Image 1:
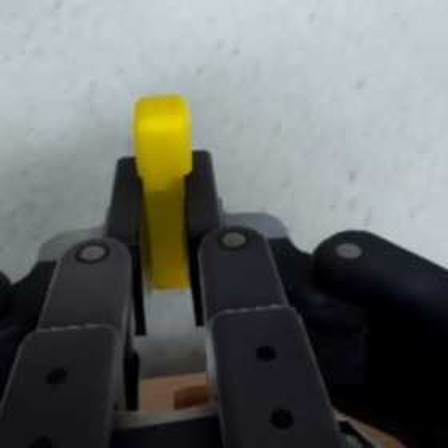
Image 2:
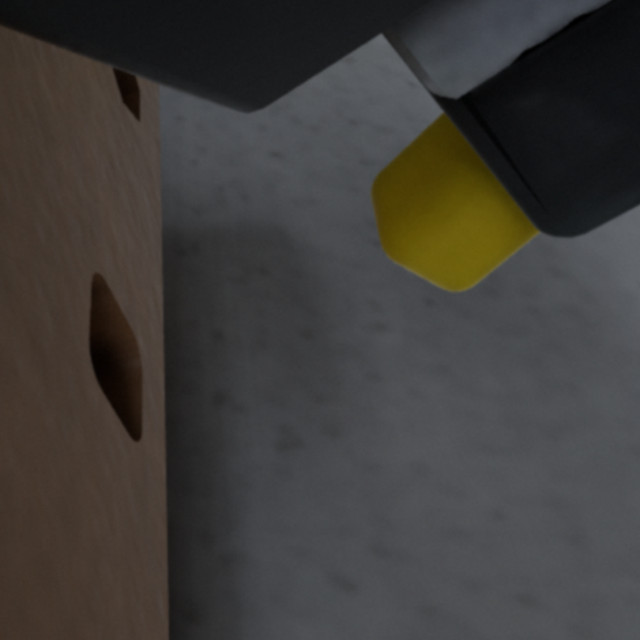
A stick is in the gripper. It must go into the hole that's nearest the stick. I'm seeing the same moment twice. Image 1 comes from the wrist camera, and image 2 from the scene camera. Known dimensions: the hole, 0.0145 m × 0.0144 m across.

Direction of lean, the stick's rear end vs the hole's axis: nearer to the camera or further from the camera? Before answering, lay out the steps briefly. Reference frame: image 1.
If it were straight, the stick would be seen about 76° from end-on
It's seen about 40° from end-on
Its rear end leans 76 - 40 = 36° nearer to the camera, so its leading end points further from the camera
Final answer: nearer

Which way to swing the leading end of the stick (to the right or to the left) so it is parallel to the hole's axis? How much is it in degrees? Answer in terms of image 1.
0 degrees

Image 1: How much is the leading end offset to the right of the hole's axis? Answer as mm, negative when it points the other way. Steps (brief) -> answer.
Leading end at (173, 274), hole at (202, 398)
Gap along the axis ≈ 30.6 mm
Pushed straight in, it lands at (181, 401)
Its miss has a component of 20.5 px to the left
Scale that way ≈ 4.0 px/mm
Offset = 20.5 / 4.0 = 5.1 mm
Final answer: -5.1

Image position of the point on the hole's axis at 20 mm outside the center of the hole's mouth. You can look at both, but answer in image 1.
(196, 315)

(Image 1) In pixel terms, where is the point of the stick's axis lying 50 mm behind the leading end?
(161, 116)

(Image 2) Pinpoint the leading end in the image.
(407, 245)

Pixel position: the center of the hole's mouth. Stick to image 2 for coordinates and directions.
(117, 356)

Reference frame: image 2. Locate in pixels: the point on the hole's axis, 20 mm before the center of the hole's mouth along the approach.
(310, 309)

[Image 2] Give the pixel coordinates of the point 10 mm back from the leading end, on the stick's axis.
(478, 182)

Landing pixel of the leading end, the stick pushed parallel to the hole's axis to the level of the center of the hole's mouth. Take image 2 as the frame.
(117, 318)
